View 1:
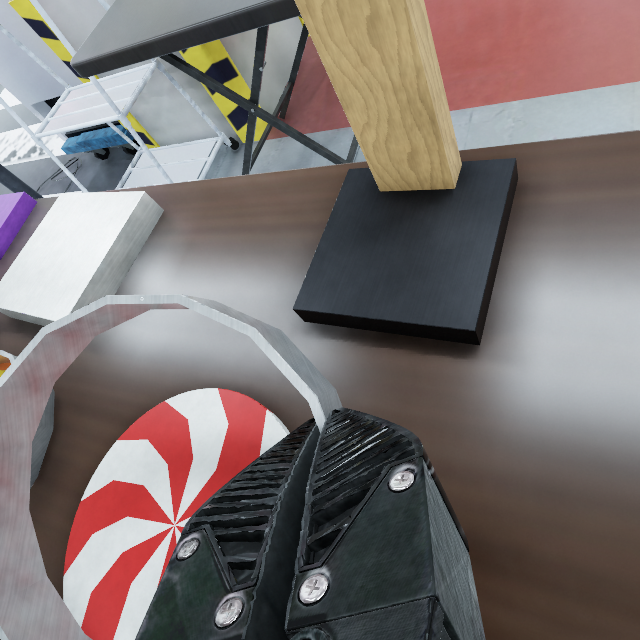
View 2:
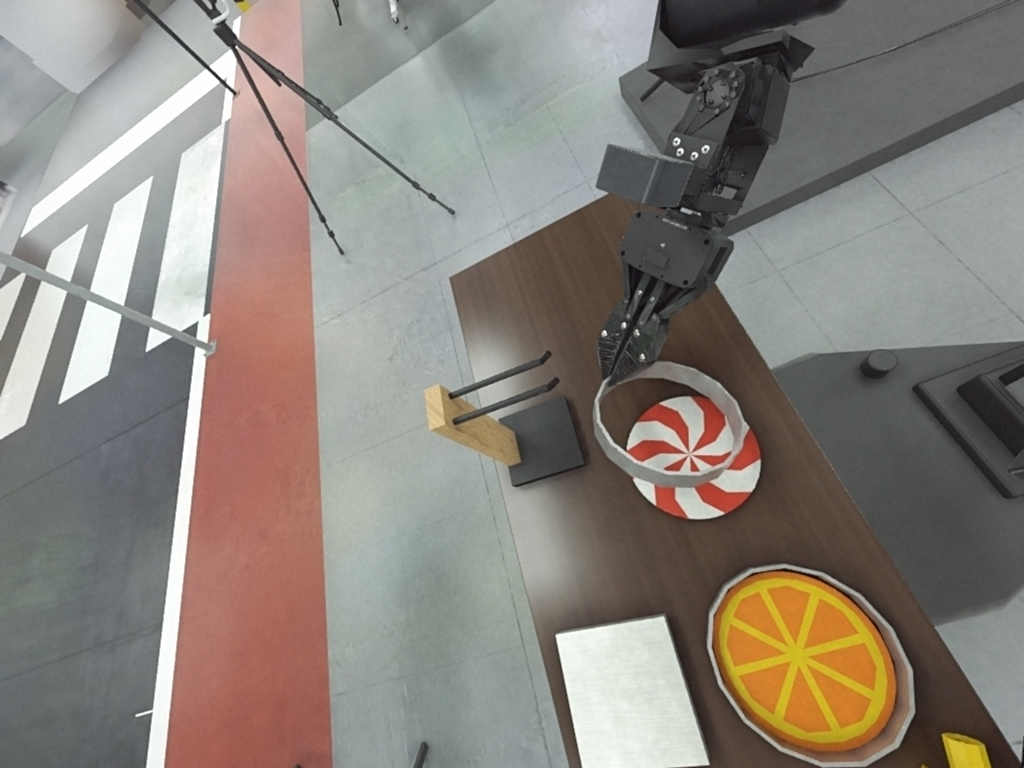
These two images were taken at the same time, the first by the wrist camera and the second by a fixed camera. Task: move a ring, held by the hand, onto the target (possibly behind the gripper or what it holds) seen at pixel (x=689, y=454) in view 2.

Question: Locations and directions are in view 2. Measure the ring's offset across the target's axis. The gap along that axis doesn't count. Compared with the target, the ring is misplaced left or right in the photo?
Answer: Left
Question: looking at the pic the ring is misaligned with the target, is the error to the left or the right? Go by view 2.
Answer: to the left
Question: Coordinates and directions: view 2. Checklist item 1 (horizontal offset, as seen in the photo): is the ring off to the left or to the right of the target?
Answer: Left
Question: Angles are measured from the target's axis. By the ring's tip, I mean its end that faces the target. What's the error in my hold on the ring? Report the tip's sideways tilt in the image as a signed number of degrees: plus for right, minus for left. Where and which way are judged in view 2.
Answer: -18°
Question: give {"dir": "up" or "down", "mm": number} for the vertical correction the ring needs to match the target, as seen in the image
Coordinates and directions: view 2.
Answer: {"dir": "down", "mm": 24.1}
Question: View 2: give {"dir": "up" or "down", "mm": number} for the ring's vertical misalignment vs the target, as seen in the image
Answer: {"dir": "up", "mm": 24.1}
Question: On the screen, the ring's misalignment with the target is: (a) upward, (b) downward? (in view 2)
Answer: (a) upward
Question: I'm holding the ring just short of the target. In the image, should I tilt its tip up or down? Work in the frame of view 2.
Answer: Up
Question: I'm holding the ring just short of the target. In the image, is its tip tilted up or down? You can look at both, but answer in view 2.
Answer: Down
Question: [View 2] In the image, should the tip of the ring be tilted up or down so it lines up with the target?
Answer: up
